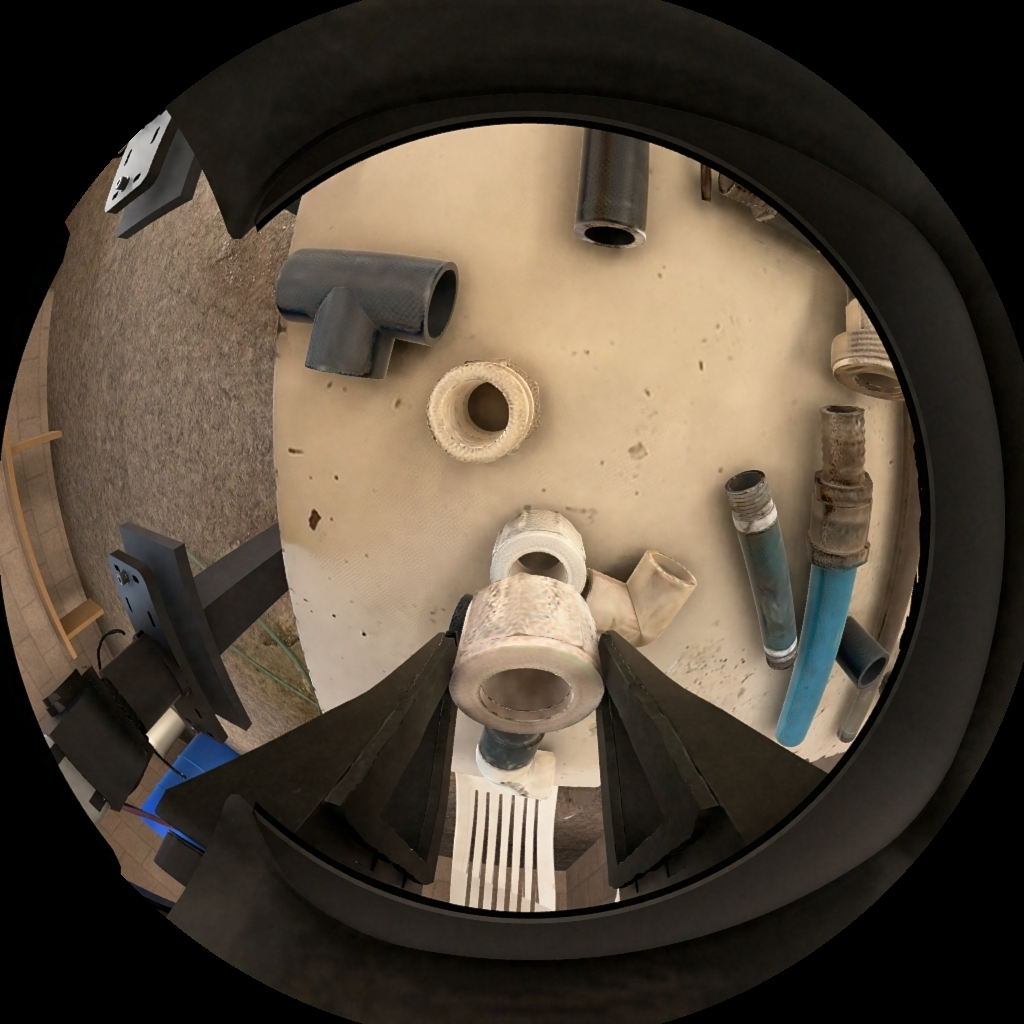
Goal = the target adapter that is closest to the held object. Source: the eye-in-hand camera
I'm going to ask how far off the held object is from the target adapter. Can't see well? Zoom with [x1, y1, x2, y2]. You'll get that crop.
[390, 460, 650, 720]
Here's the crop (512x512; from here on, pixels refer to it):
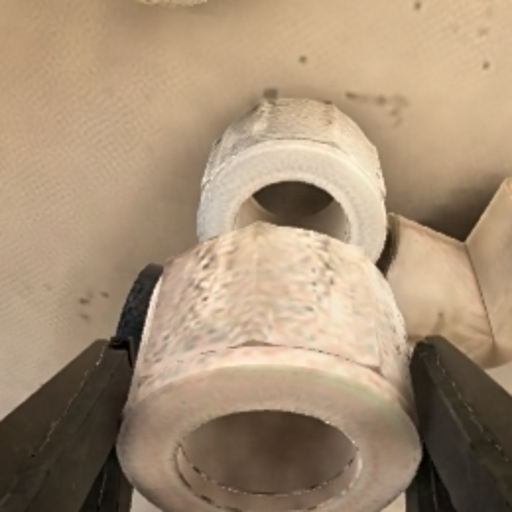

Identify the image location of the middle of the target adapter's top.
(291, 232)

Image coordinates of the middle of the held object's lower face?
(272, 325)

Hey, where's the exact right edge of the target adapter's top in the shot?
(386, 236)

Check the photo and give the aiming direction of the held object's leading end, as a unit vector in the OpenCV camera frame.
[0.06, -0.43, 0.90]

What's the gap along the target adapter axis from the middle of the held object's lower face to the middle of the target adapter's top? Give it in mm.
35.7 mm

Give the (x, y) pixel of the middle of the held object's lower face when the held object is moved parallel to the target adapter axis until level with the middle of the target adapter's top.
(281, 214)

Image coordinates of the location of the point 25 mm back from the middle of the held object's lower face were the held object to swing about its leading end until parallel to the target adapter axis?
(263, 443)

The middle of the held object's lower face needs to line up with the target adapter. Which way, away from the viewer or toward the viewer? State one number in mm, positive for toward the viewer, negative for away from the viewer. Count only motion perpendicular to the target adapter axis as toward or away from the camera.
-3.8

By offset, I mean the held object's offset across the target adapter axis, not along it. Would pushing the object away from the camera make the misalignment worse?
No

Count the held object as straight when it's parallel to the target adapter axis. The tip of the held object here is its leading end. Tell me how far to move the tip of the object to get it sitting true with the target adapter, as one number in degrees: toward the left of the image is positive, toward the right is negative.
-2°

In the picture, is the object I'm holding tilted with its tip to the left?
Yes

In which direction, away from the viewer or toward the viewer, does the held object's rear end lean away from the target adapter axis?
Away
